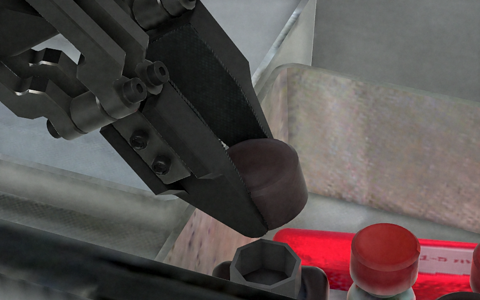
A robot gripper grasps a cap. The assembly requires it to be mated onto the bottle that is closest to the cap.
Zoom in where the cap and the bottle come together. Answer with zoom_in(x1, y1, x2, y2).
zoom_in(160, 100, 360, 300)
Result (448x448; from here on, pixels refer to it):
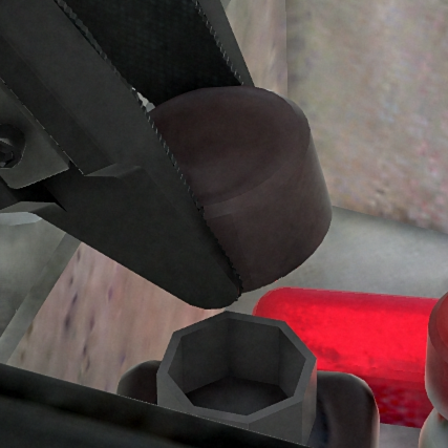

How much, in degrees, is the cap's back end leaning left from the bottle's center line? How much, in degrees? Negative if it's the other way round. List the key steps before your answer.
Leading end at [233, 231]
10 mm back along its center line: [215, 175]
If it were straight, that would be at [233, 175]
The difference has a component of 17.5 px left
At about 7.53 px/mm, that's 17.5 / 7.53 = 2.3 mm
Its back end leans asin(2.3 / 10) = 13° that way, so its leading end points right
Answer: 13

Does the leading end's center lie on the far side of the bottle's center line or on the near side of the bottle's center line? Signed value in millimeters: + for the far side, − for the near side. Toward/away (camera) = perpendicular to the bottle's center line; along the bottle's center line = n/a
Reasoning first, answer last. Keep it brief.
Leading end at [233, 231], bottle at [237, 365]
Gap along the axis ≈ 25.2 mm
Pushed straight on, it lands at [235, 364]
Its miss has a component of 1.3 px to the far side
Scale that way ≈ 5.03 px/mm
Offset = 1.3 / 5.03 = 0.3 mm
Answer: 0.3

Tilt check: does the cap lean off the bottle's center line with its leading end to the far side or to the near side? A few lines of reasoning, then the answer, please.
Leading end at [233, 231]
10 mm back along its center line: [215, 175]
If it were straight, that would be at [233, 175]
The difference has a component of 1.4 px to the far side
At about 4.94 px/mm, that's 1.4 / 4.94 = 0.3 mm
Its back end leans asin(0.3 / 10) = 2° that way, so its leading end points to the near side
Answer: Near side
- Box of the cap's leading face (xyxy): [135, 164, 333, 300]
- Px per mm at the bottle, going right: 7.1
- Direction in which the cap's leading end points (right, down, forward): [0.25, 0.76, 0.60]
